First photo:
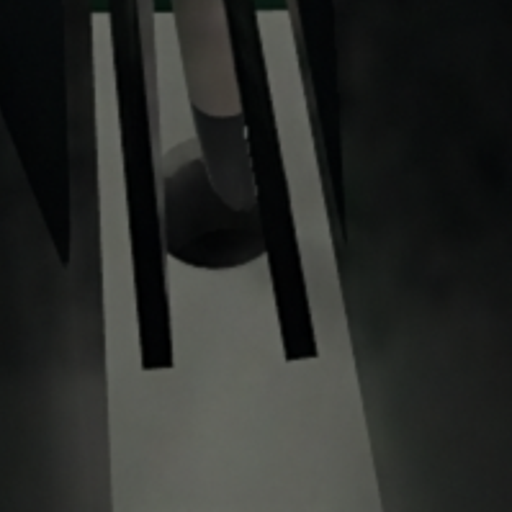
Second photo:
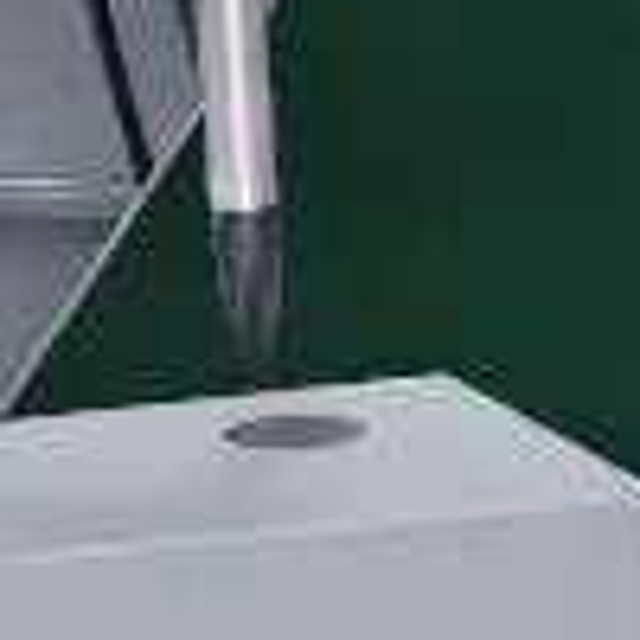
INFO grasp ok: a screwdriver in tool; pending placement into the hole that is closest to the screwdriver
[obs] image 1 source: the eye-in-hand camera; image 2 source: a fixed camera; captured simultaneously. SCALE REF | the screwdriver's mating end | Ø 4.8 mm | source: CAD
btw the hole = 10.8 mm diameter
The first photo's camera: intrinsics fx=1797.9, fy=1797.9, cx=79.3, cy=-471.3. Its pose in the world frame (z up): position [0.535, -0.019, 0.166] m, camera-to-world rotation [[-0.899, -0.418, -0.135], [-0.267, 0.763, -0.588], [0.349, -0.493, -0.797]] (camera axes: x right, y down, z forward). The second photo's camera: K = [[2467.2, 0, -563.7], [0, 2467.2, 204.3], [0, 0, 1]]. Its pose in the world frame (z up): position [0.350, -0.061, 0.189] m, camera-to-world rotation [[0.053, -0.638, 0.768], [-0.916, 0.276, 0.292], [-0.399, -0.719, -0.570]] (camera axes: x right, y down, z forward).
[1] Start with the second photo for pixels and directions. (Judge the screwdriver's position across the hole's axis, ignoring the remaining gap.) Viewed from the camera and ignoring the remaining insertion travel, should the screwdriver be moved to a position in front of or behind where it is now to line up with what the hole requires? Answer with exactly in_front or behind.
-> behind
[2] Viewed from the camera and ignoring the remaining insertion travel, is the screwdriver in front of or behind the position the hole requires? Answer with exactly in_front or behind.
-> in_front
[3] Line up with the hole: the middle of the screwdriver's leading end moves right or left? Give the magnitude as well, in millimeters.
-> Right, 2.4 mm
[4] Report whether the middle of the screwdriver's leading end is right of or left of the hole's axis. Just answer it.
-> Left
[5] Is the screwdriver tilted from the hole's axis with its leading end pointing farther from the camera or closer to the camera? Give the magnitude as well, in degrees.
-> Closer, 1°
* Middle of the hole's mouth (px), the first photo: [216, 199]
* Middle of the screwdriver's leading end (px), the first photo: [242, 204]
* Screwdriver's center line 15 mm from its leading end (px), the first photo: [222, 73]
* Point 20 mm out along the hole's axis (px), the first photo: [191, 30]
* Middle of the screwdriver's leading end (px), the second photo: [257, 386]
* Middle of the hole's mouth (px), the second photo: [294, 431]
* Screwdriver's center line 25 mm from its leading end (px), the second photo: [236, 59]
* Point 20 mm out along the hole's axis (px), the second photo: [274, 175]
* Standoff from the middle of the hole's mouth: 4.4 mm
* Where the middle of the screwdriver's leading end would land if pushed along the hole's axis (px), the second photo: [262, 442]
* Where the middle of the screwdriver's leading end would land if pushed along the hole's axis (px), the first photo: [246, 238]
